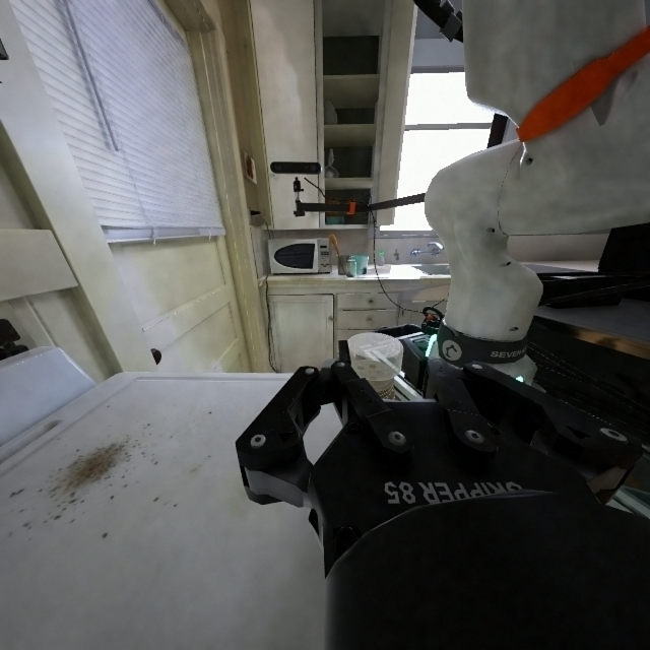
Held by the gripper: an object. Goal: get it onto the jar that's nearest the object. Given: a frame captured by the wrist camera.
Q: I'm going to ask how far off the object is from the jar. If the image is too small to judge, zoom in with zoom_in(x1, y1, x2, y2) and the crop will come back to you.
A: zoom_in(320, 330, 430, 440)
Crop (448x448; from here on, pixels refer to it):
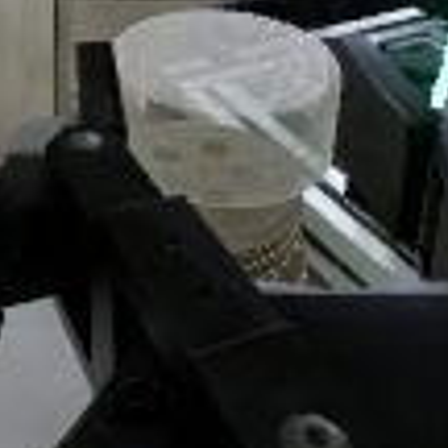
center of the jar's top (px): [202, 170]
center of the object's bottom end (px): [216, 136]
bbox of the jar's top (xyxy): [106, 118, 303, 235]
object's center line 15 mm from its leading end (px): [220, 71]
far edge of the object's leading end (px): [219, 82]
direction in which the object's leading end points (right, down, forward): [0.04, 0.92, 0.39]
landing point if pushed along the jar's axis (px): [213, 172]
